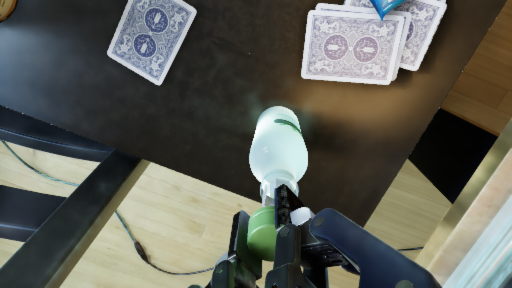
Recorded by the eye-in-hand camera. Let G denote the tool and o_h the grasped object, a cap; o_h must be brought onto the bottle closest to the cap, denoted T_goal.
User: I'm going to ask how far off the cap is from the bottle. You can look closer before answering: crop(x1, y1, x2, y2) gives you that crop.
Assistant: crop(200, 160, 310, 270)
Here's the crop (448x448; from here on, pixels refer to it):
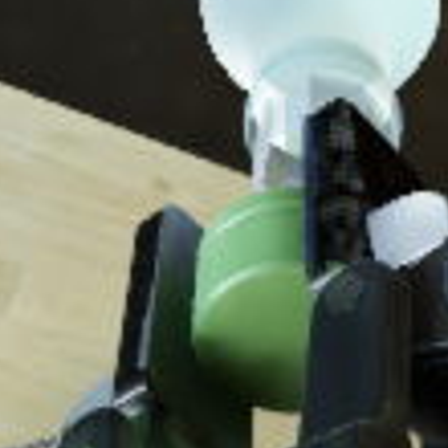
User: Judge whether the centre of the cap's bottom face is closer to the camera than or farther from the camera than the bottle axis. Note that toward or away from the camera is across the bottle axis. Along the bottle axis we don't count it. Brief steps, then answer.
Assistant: Leading end at (293, 263), bottle at (323, 173)
Gap along the axis ≈ 15.7 mm
Pushed straight on, it lands at (294, 203)
Its miss has a component of 29.7 px farther from the camera
Scale that way ≈ 5.61 px/mm
Offset = 29.7 / 5.61 = 5.3 mm
Answer: Farther
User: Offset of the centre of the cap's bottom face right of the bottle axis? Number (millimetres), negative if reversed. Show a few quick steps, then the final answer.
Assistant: Leading end at (293, 263), bottle at (323, 173)
Gap along the axis ≈ 15.7 mm
Pushed straight on, it lands at (294, 203)
Its miss has a component of 29.2 px left
Scale that way ≈ 6.49 px/mm
Offset = 29.2 / 6.49 = 4.5 mm
Answer: -4.5
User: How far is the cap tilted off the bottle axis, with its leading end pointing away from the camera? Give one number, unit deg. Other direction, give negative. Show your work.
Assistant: If it were straight, the cap would be seen about 35° from end-on
It's seen about 41° from end-on
Its tail end leans 41 - 35 = 6° farther from the camera, so its leading end points closer to the camera
Answer: -6
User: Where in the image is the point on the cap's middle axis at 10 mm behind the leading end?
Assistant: (293, 312)
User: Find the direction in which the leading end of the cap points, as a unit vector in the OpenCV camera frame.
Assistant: [0.04, -0.45, 0.89]
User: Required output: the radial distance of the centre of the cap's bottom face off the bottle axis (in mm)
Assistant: 6.9
